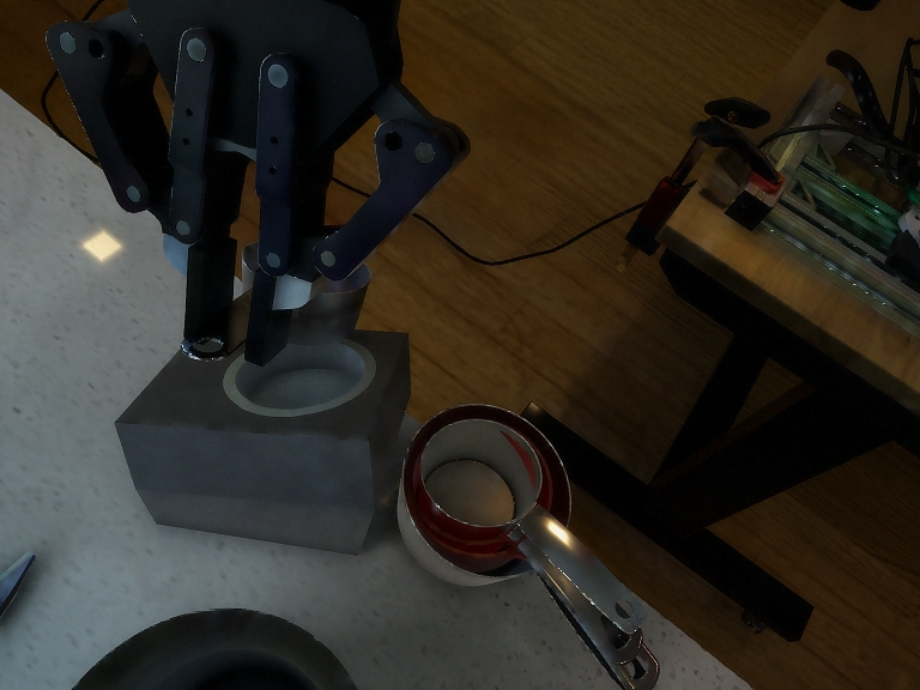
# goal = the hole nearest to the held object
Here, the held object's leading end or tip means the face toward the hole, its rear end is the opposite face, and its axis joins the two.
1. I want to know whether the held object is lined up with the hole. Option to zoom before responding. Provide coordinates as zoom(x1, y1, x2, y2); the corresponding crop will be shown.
zoom(210, 280, 430, 500)
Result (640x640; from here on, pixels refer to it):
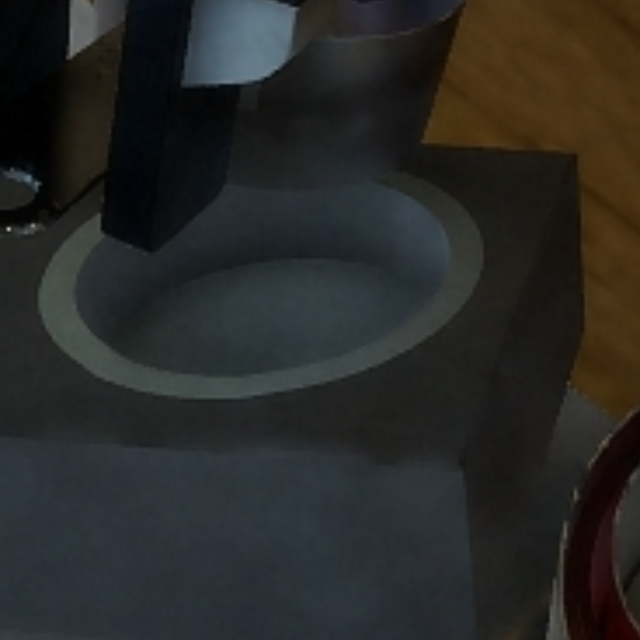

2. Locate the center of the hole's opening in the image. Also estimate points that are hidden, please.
(264, 267)

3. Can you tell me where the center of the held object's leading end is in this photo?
(263, 109)

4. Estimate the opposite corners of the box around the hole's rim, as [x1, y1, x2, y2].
[75, 173, 450, 375]

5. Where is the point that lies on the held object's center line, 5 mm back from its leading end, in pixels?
(267, 82)

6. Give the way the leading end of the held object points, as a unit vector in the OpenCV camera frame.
[-0.24, 0.85, 0.47]

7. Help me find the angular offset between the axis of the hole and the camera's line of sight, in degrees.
58

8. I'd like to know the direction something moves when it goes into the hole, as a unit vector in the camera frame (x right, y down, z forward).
[0.00, 0.86, 0.51]

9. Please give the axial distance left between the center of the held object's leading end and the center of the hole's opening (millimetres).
12.7

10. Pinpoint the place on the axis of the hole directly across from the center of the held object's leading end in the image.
(254, 194)

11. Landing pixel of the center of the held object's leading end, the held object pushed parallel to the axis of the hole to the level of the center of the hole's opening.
(272, 179)

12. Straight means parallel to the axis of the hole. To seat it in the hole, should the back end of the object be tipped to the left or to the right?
left

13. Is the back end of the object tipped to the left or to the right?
right

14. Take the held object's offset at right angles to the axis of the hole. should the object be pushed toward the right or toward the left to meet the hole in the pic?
toward the left

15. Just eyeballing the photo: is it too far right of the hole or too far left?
It's too far right.

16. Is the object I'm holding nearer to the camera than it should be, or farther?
It's farther than it should be.

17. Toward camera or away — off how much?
26.0 mm away from the camera.
